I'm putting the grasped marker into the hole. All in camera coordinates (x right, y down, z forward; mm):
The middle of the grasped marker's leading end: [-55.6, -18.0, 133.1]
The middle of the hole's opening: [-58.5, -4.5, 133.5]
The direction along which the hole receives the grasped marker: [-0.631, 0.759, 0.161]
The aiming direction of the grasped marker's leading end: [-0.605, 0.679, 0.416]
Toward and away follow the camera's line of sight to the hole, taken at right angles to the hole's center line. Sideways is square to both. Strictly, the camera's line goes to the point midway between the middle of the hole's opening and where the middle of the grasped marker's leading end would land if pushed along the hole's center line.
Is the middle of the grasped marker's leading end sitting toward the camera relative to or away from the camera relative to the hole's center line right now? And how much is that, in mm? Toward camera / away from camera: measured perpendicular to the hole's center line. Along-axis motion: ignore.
Away, 4 mm
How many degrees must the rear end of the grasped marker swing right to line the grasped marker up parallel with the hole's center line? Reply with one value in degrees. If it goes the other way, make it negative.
4
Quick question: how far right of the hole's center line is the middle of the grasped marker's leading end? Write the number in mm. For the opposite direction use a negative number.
-5
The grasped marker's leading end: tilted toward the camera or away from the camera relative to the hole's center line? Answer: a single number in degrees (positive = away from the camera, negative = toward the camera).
15
